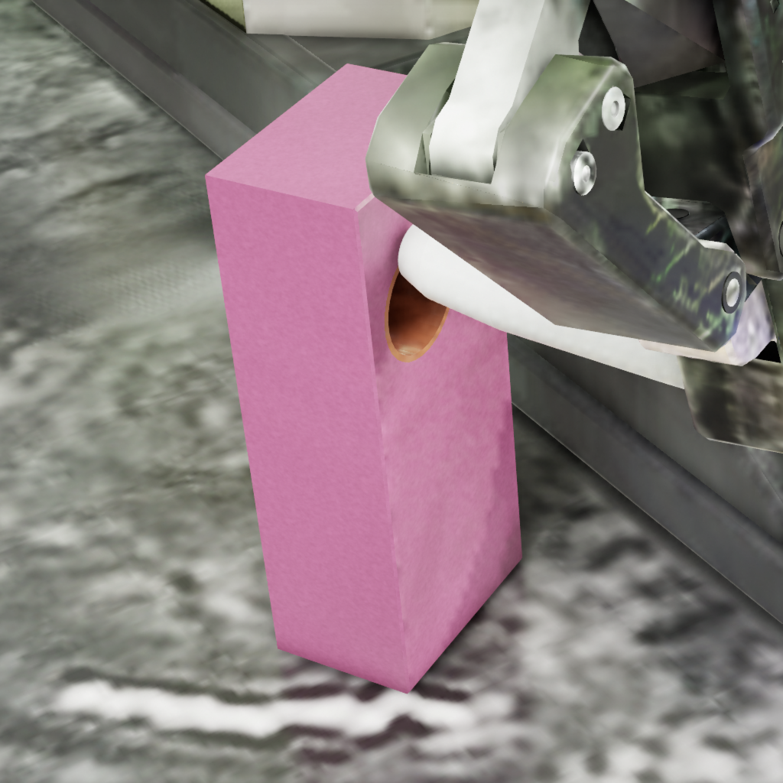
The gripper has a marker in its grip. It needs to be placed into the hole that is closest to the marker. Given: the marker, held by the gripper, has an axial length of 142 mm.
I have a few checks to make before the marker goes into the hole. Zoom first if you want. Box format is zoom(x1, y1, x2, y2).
zoom(240, 80, 620, 460)
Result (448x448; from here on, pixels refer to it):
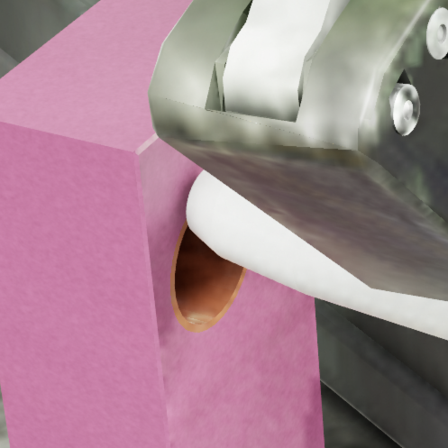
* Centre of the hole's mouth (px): (212, 256)
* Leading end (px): (202, 198)
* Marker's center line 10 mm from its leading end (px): (261, 215)
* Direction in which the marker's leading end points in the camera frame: [-0.85, -0.27, 0.44]
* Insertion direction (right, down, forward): [-0.85, -0.23, 0.47]
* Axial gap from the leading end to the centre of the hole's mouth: 1.0 mm
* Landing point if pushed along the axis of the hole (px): (196, 196)
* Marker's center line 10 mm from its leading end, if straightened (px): (261, 212)
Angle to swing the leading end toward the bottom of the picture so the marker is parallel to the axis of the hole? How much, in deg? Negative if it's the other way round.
2
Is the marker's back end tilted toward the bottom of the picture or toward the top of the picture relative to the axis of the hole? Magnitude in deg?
2 deg down
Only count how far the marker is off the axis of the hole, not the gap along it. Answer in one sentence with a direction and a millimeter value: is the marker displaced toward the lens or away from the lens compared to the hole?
It is displaced 9.3 mm toward the lens.
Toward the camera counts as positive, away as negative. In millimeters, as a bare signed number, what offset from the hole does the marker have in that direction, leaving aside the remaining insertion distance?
9.3
